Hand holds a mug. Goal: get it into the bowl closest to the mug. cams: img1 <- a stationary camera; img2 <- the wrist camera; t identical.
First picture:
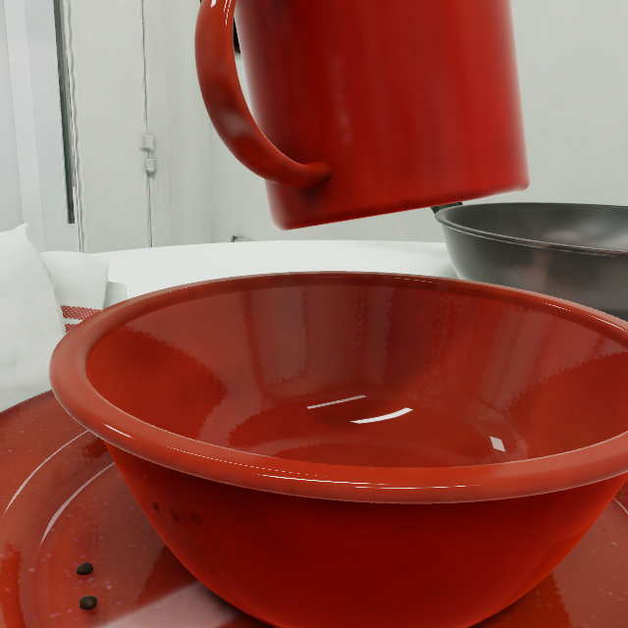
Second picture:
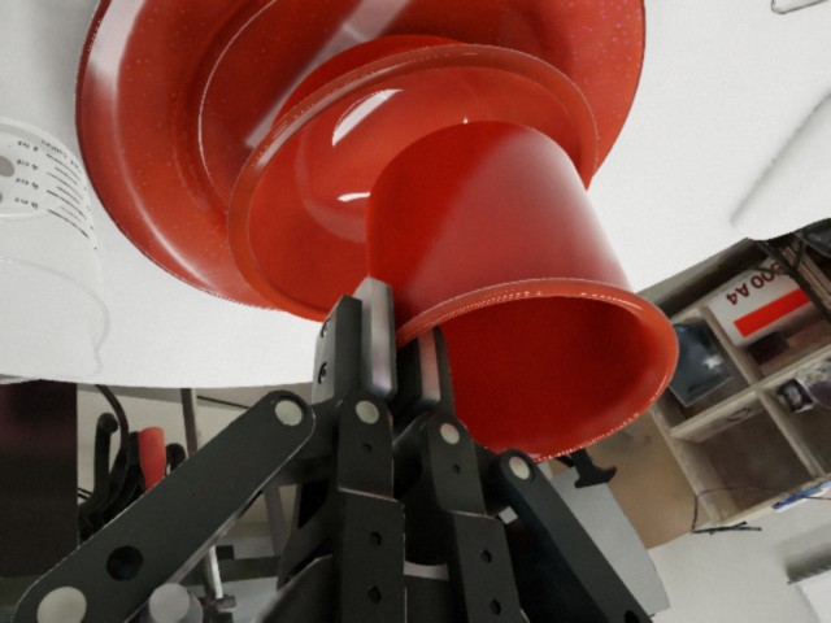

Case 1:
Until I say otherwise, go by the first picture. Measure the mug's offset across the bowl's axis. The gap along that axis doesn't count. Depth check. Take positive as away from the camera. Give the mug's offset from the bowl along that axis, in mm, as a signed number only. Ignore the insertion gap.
+34.2
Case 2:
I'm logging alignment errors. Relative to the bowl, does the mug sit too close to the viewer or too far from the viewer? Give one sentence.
It sits too far from the viewer.
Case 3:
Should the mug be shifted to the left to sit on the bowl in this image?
Yes
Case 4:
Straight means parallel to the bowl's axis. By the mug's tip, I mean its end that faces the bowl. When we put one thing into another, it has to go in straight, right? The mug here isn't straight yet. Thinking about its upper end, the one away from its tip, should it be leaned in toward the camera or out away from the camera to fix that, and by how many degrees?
In toward the camera, 7.3 degrees.
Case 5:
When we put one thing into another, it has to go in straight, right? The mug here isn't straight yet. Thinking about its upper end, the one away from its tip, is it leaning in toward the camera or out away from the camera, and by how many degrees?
Out away from the camera, 7.3 degrees.
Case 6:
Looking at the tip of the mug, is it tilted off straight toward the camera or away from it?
Toward
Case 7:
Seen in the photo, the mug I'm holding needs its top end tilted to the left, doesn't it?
No
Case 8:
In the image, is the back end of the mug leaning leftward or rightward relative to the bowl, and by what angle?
Leftward, 11.8°
